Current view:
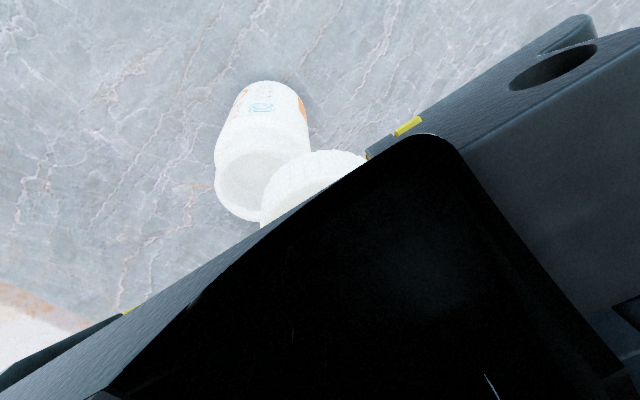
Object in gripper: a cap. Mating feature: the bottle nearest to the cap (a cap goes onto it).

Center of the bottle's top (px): (260,188)
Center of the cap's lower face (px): (325,206)
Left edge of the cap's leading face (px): (261,208)
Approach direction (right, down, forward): [-0.09, -0.58, 0.81]
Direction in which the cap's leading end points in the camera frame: [-0.10, -0.58, 0.81]
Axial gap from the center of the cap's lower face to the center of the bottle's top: 23.5 mm
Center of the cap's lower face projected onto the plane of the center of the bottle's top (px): (319,170)

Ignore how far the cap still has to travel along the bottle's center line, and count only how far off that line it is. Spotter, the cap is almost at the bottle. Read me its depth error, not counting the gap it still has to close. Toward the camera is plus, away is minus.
+8.0 mm

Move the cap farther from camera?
Yes

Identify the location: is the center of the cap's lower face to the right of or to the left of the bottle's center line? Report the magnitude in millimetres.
Right, 23.5 mm

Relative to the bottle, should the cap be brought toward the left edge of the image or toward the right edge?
It should be brought toward the left edge.

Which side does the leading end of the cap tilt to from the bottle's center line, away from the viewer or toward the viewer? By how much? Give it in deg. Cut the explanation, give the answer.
0°

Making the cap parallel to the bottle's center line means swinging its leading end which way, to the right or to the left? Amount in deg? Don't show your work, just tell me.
Right, 1°
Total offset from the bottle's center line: 24.8 mm
